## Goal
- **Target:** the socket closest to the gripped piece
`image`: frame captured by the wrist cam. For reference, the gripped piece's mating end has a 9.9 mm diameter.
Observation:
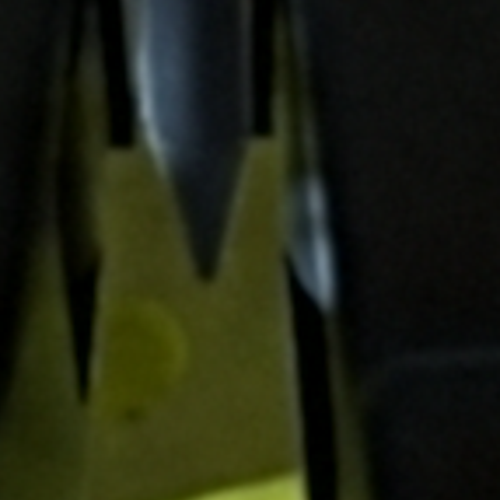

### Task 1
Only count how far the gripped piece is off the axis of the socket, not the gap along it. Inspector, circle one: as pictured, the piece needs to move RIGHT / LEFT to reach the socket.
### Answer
Left
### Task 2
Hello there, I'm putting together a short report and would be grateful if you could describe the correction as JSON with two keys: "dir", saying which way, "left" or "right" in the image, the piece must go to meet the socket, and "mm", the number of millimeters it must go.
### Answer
{"dir": "left", "mm": 8.7}
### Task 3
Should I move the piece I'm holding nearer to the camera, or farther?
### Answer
I should move it farther.
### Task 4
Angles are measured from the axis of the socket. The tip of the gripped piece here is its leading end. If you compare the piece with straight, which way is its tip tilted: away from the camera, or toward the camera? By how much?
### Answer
Toward the camera, 14 degrees
